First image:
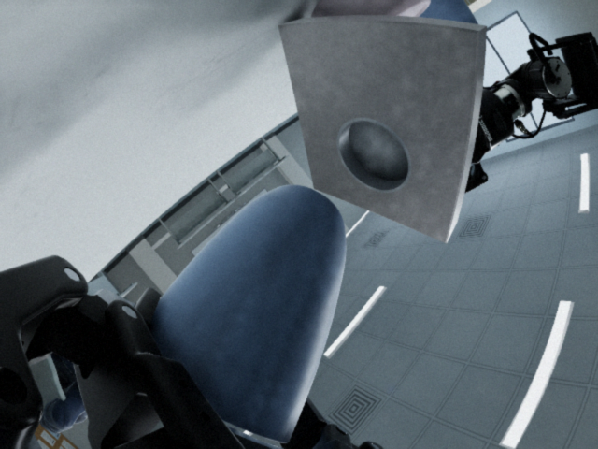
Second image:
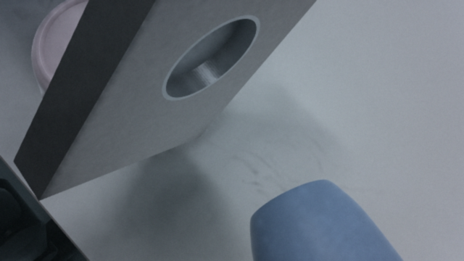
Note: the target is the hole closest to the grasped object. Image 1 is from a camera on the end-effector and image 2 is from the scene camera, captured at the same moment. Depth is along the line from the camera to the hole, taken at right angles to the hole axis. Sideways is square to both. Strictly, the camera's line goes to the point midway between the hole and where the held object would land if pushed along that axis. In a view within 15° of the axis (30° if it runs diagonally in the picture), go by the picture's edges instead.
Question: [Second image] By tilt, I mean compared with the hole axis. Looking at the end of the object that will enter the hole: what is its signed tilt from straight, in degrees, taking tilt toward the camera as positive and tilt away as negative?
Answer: -14°
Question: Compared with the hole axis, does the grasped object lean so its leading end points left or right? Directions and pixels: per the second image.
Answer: right
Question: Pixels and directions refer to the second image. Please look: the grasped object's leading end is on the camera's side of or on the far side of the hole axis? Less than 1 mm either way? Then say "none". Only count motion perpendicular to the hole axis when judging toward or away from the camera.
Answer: far side
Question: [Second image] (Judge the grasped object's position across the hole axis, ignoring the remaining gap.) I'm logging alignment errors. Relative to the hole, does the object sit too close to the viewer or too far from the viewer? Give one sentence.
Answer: It sits too far from the viewer.
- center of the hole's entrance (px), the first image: [372, 157]
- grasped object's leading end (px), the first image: [304, 216]
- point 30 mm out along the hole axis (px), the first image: [351, 177]
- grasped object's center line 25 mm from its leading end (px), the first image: [286, 250]
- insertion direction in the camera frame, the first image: [0.64, -0.63, 0.44]
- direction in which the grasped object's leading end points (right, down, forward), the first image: [0.39, -0.70, 0.60]
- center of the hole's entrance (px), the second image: [212, 60]
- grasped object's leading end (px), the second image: [290, 202]
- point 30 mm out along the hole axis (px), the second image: [245, 101]
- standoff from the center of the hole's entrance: 86.4 mm
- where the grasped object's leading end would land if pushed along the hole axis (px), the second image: [192, 78]
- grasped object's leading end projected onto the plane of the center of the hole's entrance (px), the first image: [379, 144]
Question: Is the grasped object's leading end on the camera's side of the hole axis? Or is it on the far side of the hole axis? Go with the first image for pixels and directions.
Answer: camera's side
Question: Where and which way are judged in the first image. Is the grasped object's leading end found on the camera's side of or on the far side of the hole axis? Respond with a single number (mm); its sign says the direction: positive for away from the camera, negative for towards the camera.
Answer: -14.7
